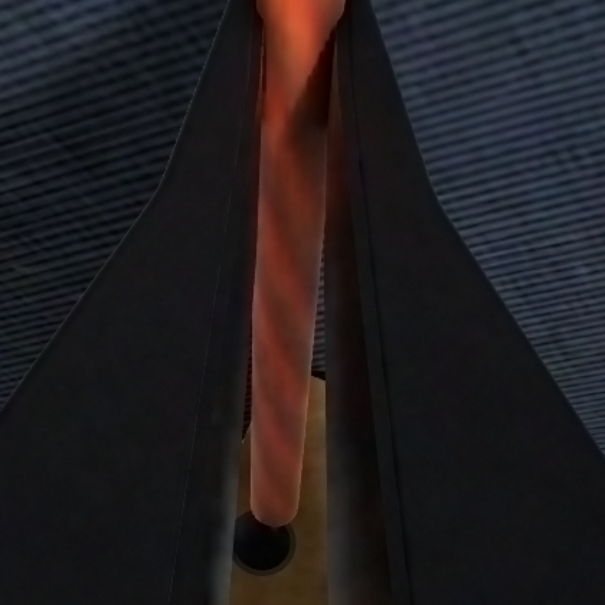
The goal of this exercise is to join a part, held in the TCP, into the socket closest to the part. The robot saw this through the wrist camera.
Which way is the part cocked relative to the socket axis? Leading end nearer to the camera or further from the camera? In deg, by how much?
nearer, 0.1 degrees

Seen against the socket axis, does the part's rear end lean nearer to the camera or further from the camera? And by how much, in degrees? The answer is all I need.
further, 0.1 degrees

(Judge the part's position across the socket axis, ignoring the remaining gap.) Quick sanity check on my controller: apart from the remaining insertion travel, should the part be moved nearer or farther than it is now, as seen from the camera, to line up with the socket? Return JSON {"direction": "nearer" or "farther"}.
{"direction": "farther"}
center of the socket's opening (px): (261, 541)
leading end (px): (274, 504)
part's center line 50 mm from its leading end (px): (281, 371)
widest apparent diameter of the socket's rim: 57 px
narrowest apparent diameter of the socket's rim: 56 px
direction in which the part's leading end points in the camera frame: [0.03, 0.59, 0.80]
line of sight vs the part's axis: 21.1 degrees
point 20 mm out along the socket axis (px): (261, 501)
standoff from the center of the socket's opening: 21.2 mm
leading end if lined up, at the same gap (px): (261, 499)
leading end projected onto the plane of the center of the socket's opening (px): (273, 546)
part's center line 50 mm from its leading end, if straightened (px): (276, 372)
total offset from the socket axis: 2.3 mm
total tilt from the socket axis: 0.7 degrees
